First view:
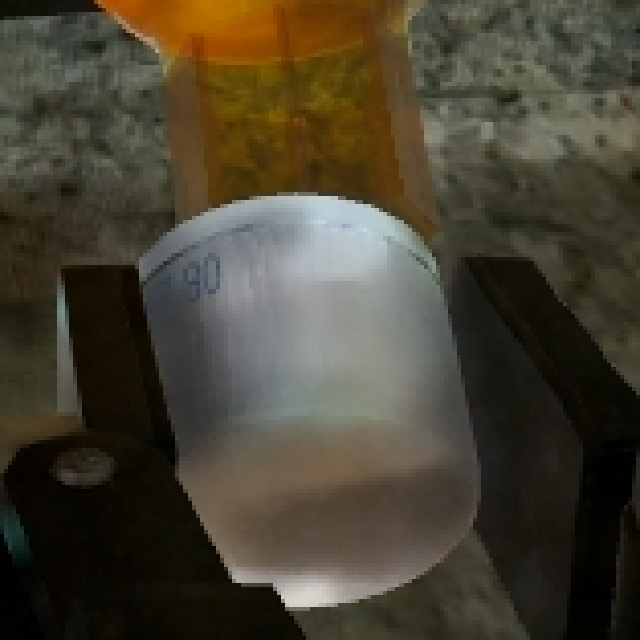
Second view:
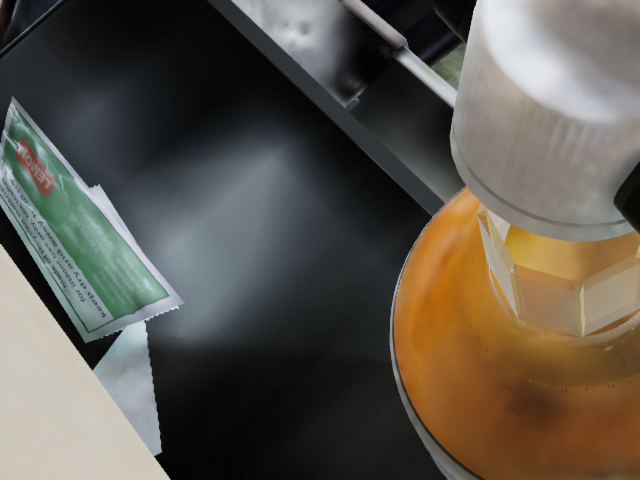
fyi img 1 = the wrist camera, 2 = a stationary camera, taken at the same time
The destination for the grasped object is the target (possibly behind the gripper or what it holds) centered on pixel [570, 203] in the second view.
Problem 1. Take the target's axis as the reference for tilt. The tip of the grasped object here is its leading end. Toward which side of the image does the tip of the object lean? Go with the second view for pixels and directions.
Left
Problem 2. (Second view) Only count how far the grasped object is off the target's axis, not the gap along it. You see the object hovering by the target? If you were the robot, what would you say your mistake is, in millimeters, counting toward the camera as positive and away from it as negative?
-5 mm
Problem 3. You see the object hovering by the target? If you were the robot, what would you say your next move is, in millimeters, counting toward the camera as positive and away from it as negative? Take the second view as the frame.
+5 mm
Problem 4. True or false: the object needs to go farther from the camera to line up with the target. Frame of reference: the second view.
False
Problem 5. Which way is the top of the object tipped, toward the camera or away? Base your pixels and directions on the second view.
away
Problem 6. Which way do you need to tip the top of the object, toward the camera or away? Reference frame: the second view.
toward
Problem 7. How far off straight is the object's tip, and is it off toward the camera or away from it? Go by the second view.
14.4°, toward the camera
